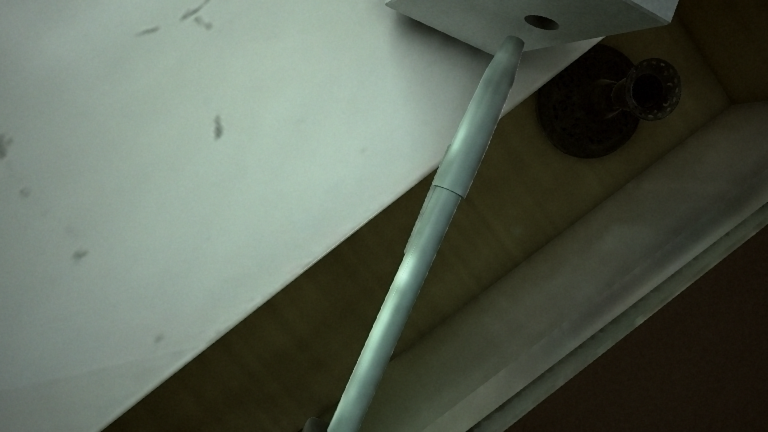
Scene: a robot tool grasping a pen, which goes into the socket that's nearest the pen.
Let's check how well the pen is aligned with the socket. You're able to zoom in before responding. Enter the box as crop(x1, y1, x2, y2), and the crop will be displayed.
crop(430, 0, 620, 190)
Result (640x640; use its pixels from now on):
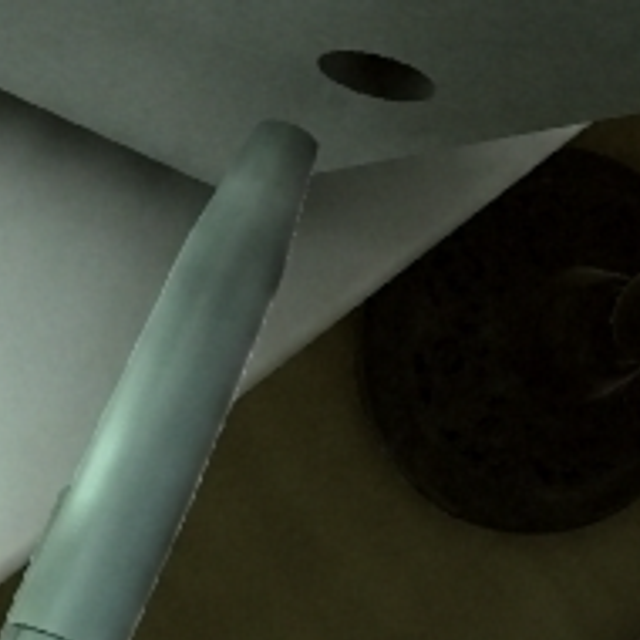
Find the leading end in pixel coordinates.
[287, 138]
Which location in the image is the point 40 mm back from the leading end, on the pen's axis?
[110, 539]
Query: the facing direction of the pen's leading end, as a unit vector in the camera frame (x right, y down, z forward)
[0.41, -0.91, 0.08]
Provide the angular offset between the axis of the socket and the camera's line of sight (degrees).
71°
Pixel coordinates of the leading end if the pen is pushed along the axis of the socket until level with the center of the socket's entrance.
[305, 84]
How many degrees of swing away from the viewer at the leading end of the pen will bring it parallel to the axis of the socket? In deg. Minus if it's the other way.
-9
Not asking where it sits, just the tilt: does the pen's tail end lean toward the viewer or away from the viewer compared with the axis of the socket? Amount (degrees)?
toward, 9°
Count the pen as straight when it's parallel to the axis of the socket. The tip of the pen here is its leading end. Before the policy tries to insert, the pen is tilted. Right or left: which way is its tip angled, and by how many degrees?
Right, 5 degrees
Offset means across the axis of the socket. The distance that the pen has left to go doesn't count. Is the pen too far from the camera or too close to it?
Too far from the camera, by 6.9 mm.
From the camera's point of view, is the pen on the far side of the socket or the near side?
The far side
